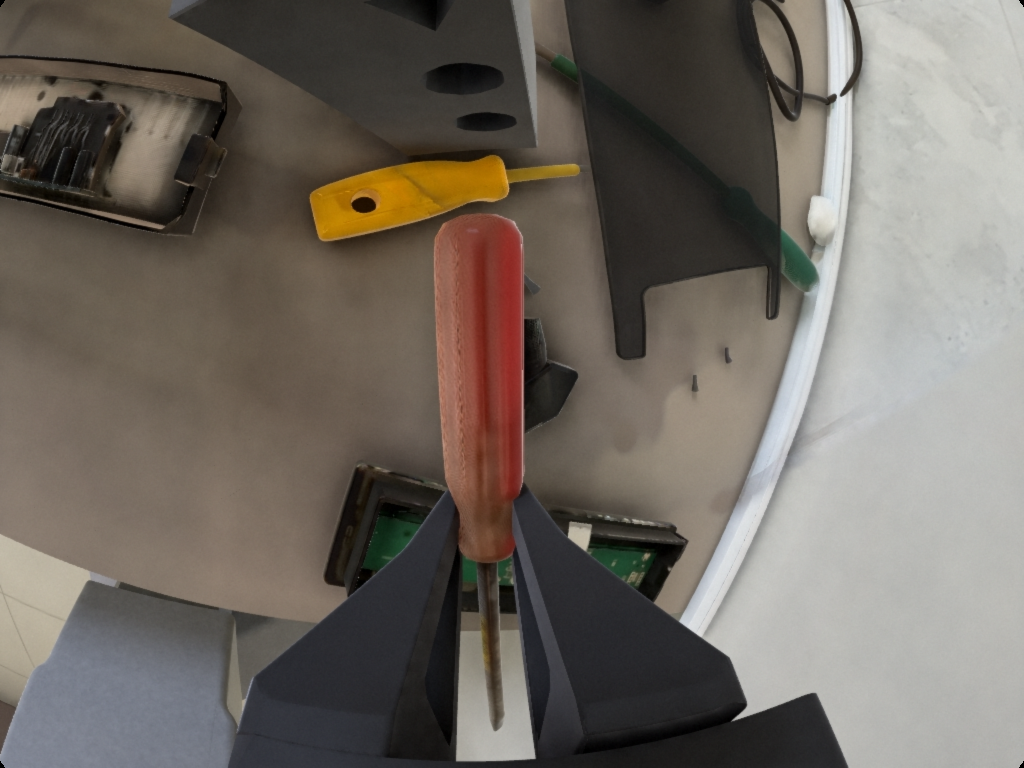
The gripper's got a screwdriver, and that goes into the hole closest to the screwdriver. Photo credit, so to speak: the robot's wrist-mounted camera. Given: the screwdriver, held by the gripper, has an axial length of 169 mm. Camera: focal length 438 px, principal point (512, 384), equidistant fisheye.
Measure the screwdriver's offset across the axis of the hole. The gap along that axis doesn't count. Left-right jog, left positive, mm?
3.4 mm
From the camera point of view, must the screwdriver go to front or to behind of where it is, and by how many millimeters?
To behind, 10.6 mm
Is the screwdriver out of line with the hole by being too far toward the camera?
Yes
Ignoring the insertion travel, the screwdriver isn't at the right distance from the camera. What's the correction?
Move it farther from the camera.
